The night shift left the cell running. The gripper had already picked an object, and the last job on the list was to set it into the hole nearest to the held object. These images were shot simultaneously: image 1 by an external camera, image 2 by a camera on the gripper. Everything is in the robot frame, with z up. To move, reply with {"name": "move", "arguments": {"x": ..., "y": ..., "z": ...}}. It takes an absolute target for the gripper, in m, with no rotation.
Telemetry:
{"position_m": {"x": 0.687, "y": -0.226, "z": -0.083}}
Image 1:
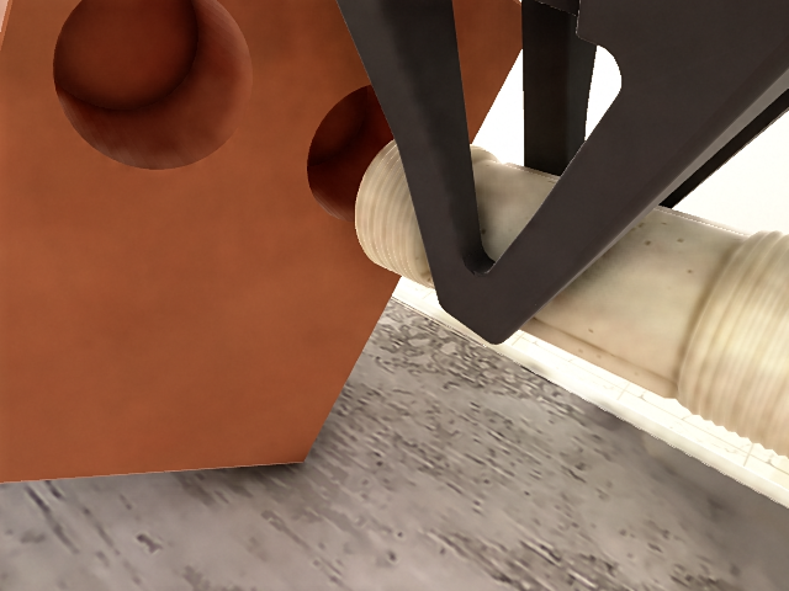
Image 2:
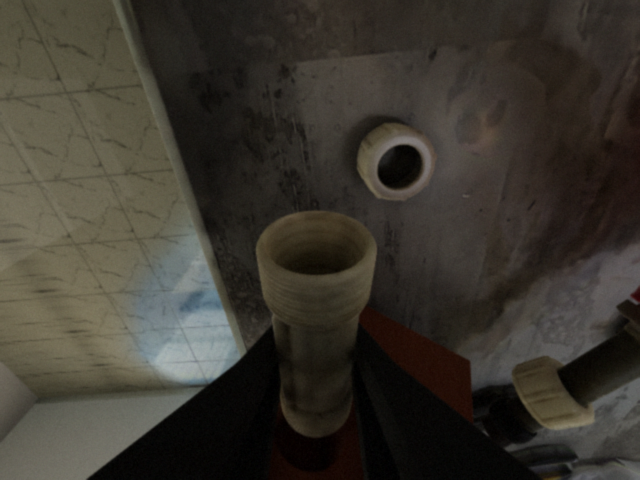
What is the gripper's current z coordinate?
-0.083 m
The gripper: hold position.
{"name": "move", "arguments": {"x": 0.687, "y": -0.226, "z": -0.083}}
